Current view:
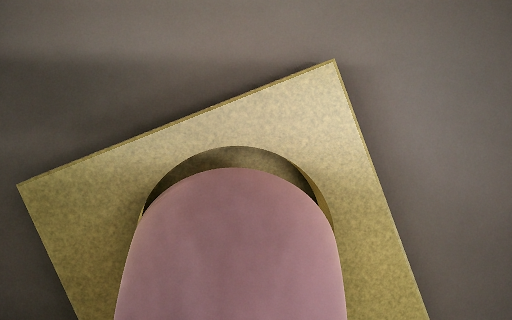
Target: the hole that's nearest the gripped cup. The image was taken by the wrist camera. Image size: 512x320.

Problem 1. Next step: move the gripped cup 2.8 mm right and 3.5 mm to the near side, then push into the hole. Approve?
Not yet. Swing the gripped cup's back end 9 deg right and 11 deg to the near side, pivoting on its leading end. Then make that move, and guide it straight in.

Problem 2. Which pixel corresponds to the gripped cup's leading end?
[234, 263]

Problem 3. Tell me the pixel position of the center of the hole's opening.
[236, 246]

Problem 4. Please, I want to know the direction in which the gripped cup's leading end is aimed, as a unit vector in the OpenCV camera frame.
[-0.01, -0.32, 0.95]

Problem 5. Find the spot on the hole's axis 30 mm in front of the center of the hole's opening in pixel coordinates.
[243, 267]

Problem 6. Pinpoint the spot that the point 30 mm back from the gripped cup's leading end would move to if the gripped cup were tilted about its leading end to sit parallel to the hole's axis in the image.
[240, 289]

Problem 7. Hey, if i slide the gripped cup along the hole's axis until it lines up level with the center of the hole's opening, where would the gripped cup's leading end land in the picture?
[232, 255]
